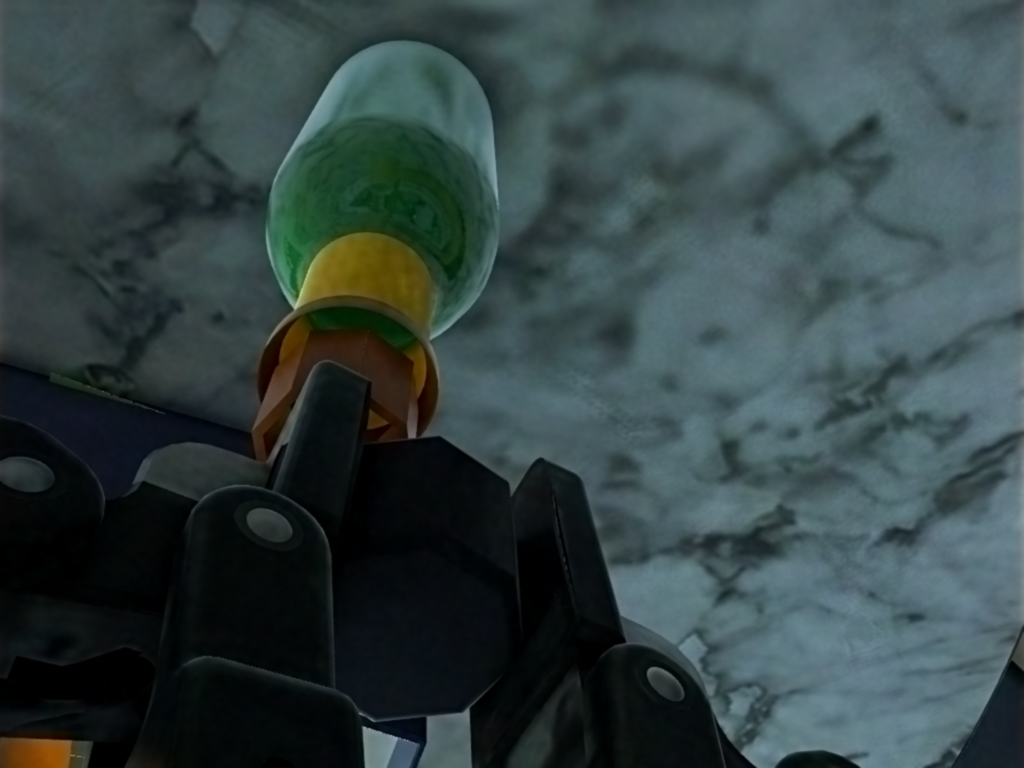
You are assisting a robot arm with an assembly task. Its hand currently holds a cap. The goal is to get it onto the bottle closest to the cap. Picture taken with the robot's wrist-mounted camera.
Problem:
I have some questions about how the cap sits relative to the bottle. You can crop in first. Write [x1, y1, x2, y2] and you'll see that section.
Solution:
[200, 288, 680, 768]
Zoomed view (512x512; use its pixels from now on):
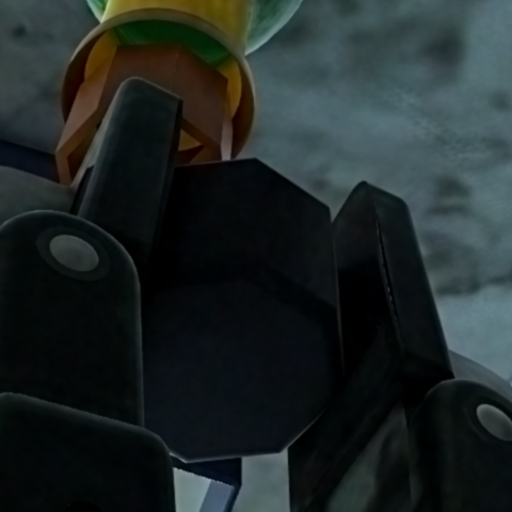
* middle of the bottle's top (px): (142, 178)
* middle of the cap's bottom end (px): (226, 248)
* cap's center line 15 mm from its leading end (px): (219, 331)
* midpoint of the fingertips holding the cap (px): (233, 198)
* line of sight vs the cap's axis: 35°
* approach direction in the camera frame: [-0.03, -0.47, 0.88]
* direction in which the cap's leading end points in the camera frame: [-0.04, -0.46, 0.89]
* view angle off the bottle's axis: 33°
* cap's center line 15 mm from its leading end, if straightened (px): (218, 333)
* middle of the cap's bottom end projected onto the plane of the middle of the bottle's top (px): (231, 191)
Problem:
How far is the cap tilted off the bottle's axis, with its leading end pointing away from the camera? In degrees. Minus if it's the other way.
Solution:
1
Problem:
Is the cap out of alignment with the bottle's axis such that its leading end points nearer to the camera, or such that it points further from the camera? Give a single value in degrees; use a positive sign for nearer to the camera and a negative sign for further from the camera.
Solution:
-1
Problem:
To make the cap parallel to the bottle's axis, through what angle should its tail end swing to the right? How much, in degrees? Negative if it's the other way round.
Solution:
0
